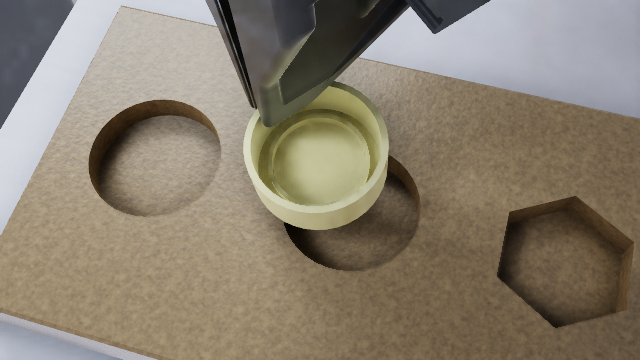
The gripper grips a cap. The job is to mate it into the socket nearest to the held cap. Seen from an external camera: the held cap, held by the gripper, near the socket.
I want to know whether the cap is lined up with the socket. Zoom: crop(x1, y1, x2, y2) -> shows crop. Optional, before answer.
crop(150, 0, 470, 320)
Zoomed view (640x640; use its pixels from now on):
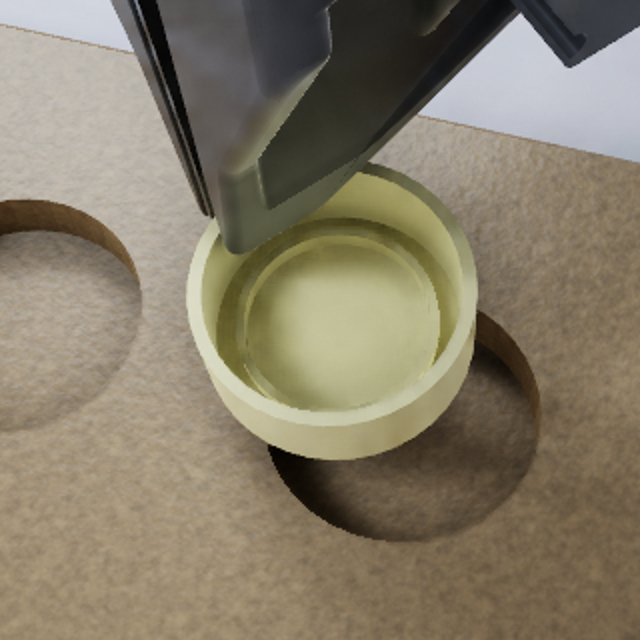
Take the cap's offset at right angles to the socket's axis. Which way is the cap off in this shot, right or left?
It's off to the left.
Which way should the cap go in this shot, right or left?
It should go right.
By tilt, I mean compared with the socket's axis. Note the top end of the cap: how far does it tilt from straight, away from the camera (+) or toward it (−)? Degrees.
-6°
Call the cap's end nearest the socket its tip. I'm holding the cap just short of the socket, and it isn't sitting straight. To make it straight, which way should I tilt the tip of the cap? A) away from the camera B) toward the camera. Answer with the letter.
B
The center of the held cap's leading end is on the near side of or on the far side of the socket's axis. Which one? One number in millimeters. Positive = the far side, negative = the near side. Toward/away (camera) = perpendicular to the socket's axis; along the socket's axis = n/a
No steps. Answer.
5.9
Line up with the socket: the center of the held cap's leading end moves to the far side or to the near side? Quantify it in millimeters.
5.9 mm to the near side
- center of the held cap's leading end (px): (339, 332)
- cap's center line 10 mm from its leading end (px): (333, 298)
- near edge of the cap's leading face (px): (343, 462)
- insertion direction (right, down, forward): [0.04, 0.45, 0.89]
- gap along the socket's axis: 9.0 mm
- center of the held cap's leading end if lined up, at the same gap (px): (401, 376)
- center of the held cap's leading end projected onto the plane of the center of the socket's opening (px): (342, 367)
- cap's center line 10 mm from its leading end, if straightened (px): (335, 290)
